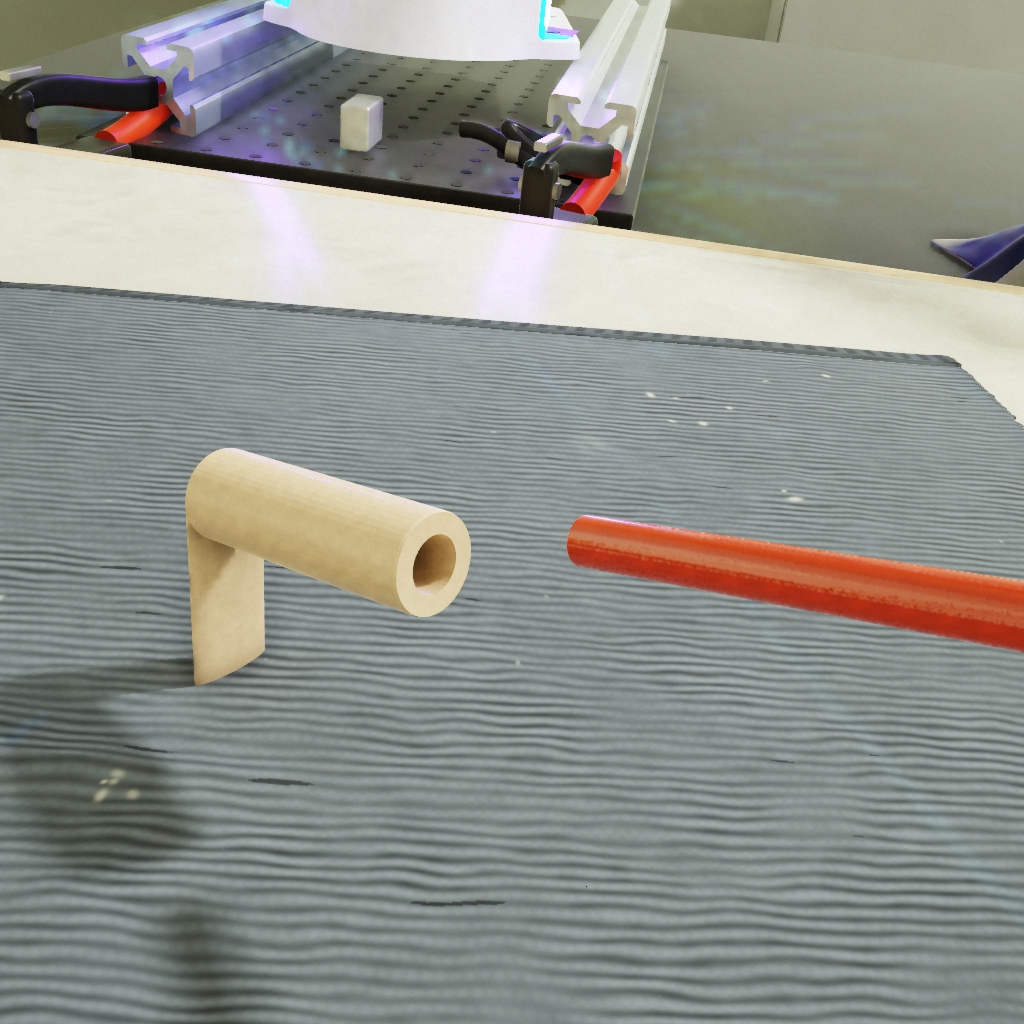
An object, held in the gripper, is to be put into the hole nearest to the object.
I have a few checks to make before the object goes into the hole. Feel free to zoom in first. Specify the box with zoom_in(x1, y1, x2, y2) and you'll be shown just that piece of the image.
zoom_in(290, 240, 740, 690)
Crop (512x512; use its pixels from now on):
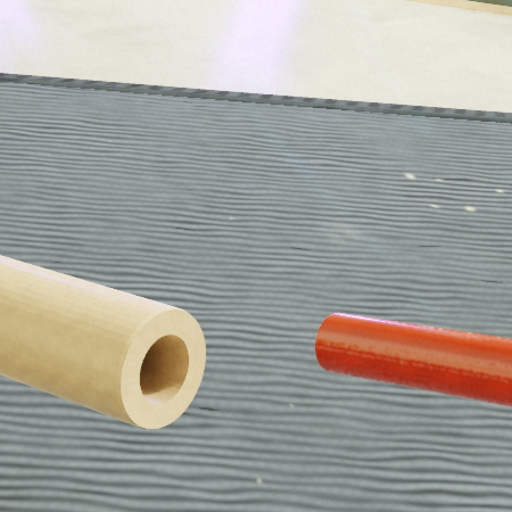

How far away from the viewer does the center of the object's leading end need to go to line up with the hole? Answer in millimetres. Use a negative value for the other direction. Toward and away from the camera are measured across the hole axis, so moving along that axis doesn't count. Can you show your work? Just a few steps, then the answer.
Leading end at (334, 342), hole at (164, 369)
Gap along the axis ≈ 21.8 mm
Pushed straight in, it lands at (202, 304)
Its miss has a component of 16.4 px away from the viewer
Scale that way ≈ 4.84 px/mm
Offset = 16.4 / 4.84 = 3.4 mm
=> -3.4

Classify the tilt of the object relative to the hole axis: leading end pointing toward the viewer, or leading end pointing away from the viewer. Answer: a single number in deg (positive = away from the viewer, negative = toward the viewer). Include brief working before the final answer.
Leading end at (334, 342)
10 mm back along its center line: (398, 353)
If it were straight, that would be at (402, 361)
The difference has a component of 5.6 px toward the viewer
At about 4.32 px/mm, that's 5.6 / 4.32 = 1.3 mm
Its back end leans asin(1.3 / 10) = 7° that way, so its leading end points away from the viewer
=> 7

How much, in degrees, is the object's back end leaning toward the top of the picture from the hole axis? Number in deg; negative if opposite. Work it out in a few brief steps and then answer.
Leading end at (334, 342)
10 mm back along its center line: (398, 353)
If it were straight, that would be at (402, 361)
The difference has a component of 6.8 px toward the top of the picture
At about 8.46 px/mm, that's 6.8 / 8.46 = 0.8 mm
Its back end leans asin(0.8 / 10) = 5° that way, so its leading end points toward the bottom of the picture
=> 5
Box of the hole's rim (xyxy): [139, 334, 189, 404]
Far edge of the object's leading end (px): (352, 348)
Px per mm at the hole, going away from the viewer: 4.9
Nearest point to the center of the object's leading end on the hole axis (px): (296, 413)
